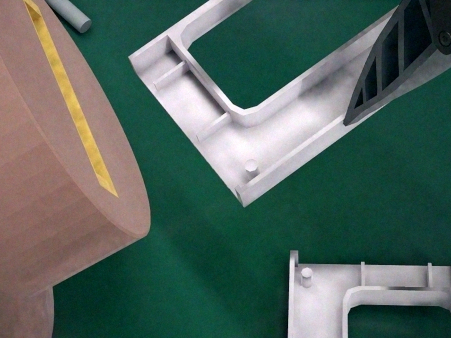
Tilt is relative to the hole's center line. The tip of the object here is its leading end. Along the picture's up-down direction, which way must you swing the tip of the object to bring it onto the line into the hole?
Upward
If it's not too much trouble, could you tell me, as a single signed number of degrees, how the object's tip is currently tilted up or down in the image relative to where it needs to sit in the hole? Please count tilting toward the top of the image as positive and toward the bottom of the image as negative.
-6°
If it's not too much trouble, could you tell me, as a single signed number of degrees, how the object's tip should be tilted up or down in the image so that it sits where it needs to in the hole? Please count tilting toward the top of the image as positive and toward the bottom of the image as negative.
+6°
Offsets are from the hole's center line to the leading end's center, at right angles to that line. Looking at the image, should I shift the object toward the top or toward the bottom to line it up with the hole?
Shift it toward the top of the image.
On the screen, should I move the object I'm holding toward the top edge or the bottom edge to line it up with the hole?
top
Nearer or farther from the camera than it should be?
farther
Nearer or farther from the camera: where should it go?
nearer
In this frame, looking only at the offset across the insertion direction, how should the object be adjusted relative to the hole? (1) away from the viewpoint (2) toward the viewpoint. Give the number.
2
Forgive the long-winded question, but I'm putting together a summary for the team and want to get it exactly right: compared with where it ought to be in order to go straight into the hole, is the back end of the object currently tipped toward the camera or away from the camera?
Away
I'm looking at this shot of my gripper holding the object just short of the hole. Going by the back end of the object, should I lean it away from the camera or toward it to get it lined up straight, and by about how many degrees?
Toward the camera, 16°
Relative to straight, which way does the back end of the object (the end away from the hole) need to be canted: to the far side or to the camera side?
Camera side
